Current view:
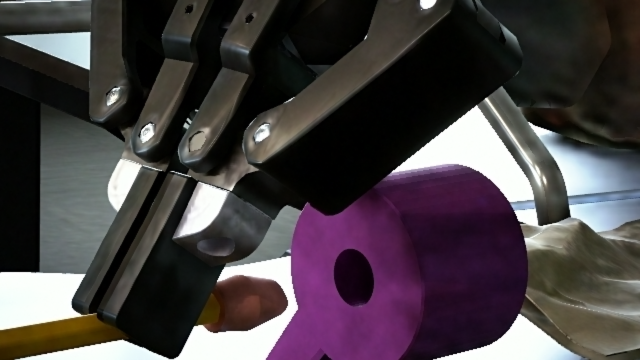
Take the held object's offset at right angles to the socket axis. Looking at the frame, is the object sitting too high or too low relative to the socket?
Too low

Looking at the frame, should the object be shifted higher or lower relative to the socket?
Higher

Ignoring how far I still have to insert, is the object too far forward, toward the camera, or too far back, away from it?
It's too far forward.

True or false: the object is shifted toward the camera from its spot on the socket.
True
